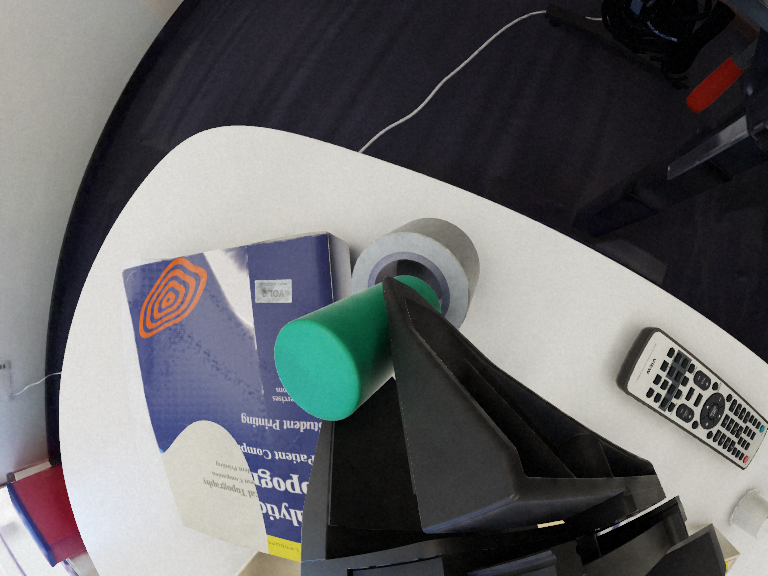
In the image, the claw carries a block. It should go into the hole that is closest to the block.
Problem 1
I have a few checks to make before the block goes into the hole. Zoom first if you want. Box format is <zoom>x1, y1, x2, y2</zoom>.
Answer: <zoom>310, 230, 600, 520</zoom>
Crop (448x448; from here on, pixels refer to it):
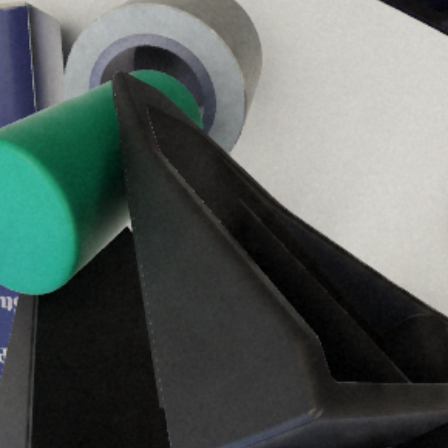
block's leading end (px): [151, 123]
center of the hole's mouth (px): [150, 99]
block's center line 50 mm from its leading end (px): [38, 195]
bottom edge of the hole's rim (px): [148, 148]
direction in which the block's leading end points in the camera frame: [0.47, -0.21, 0.86]
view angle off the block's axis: 29 degrees
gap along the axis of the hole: 10 mm
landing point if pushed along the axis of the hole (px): [162, 110]
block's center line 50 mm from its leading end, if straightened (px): [69, 230]

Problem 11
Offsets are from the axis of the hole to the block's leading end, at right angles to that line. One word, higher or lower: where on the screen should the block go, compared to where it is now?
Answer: higher

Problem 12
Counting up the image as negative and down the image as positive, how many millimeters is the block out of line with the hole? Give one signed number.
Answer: +3 mm

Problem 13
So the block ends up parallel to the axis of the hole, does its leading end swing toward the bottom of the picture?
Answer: no

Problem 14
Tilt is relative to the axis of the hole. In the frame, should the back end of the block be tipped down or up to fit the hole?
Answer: down

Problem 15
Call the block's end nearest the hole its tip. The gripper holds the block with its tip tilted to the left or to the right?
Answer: The tip is tilted to the right.
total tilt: 10 degrees
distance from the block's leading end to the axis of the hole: 5 mm
